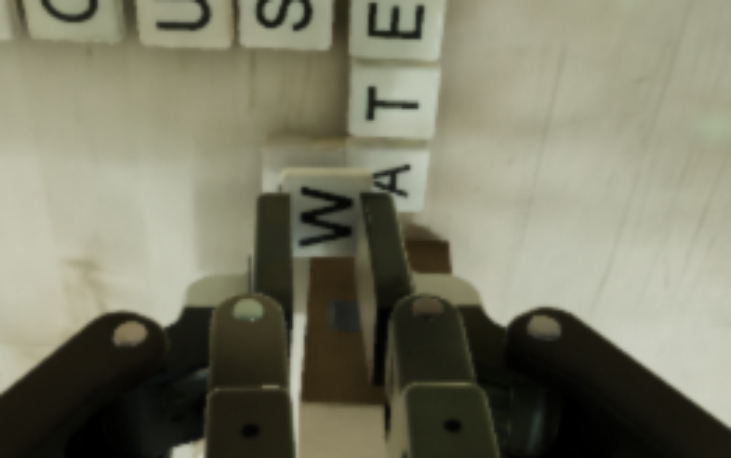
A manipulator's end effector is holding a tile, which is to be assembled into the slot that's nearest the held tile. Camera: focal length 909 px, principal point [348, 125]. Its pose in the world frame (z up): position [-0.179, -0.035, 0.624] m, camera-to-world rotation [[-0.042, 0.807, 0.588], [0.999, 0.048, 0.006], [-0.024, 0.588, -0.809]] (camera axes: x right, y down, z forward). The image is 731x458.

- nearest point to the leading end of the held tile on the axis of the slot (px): [388, 262]

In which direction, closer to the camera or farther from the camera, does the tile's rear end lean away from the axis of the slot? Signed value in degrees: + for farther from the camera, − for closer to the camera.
+16.1

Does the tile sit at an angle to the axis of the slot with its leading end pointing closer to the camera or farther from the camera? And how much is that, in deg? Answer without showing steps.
16.1 degrees closer
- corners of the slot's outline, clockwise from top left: [333, 301], [432, 306], [434, 333], [332, 328]

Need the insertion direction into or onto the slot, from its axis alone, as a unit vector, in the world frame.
[1.00, 0.00, 0.00]

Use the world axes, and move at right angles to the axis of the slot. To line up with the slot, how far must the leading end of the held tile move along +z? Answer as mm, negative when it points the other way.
+2.0
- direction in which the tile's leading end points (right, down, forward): [-0.04, 0.94, 0.34]

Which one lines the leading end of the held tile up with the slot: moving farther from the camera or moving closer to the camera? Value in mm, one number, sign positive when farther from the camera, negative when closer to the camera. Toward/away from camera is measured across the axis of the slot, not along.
-1.6

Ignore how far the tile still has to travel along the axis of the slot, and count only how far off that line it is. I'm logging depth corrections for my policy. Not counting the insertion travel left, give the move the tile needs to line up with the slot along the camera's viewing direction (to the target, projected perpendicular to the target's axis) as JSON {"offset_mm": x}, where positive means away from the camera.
{"offset_mm": -1.6}
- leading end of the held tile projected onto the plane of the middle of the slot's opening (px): [322, 307]
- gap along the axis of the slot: 17.0 mm

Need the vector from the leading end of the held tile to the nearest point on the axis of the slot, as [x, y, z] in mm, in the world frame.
[0.0, 13.7, 2.0]

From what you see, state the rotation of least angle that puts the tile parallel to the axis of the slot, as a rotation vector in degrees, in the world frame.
[0, 16, 0]
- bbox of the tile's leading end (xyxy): [280, 248, 369, 258]
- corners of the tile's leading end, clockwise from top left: [280, 248], [367, 248], [369, 258], [280, 258]
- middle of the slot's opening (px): [383, 317]
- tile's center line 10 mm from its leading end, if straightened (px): [325, 218]

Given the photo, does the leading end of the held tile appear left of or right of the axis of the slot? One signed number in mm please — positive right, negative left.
-13.8

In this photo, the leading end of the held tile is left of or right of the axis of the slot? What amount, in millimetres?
13.8 mm left
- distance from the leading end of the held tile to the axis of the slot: 13.9 mm
